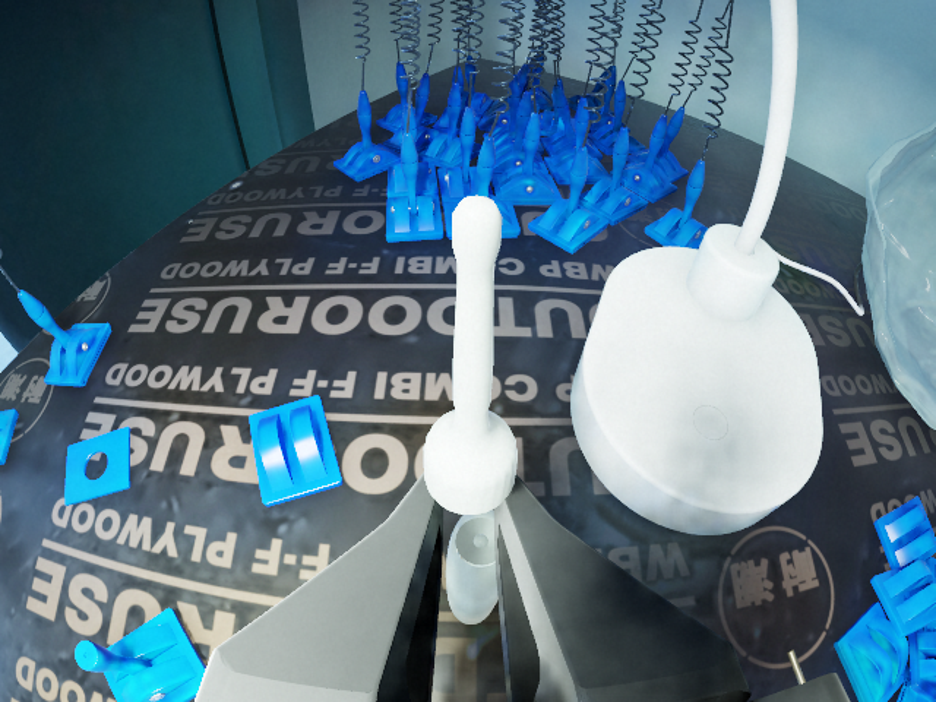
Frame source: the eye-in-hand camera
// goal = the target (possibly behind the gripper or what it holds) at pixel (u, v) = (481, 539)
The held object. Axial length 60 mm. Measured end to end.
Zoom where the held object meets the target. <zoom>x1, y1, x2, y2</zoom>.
<zoom>340, 350, 580, 590</zoom>
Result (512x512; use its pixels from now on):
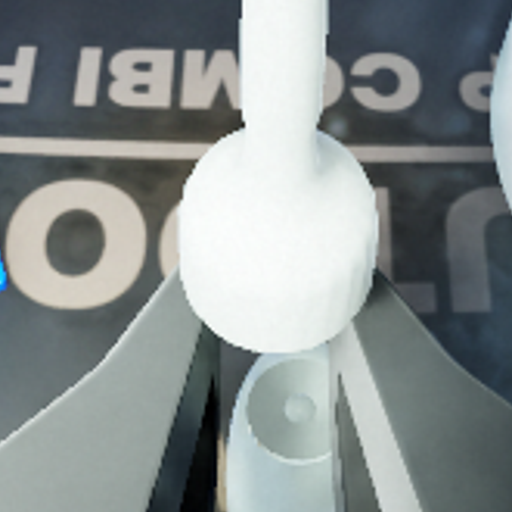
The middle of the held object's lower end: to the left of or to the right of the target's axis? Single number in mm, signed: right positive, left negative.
-4.3
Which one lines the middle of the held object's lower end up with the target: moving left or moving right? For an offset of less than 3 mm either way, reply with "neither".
right
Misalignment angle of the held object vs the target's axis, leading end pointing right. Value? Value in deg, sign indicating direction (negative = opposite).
1
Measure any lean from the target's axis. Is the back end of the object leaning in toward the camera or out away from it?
away
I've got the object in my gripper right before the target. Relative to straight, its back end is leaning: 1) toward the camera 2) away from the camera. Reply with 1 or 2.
2
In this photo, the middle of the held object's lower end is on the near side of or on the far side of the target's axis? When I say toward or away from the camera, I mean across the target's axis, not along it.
far side
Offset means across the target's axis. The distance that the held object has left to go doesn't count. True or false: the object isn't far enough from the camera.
False
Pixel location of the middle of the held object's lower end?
(276,264)
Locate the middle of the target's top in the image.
(300,405)
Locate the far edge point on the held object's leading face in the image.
(287,182)
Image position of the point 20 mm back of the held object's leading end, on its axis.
(280,150)
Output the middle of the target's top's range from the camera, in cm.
12.7 cm
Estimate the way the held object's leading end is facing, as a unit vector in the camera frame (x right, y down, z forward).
[-0.01, 0.65, 0.76]
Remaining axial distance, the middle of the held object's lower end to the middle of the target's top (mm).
35.1 mm
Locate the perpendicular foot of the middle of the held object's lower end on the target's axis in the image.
(319,299)
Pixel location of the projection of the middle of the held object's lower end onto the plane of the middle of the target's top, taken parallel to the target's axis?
(268,378)
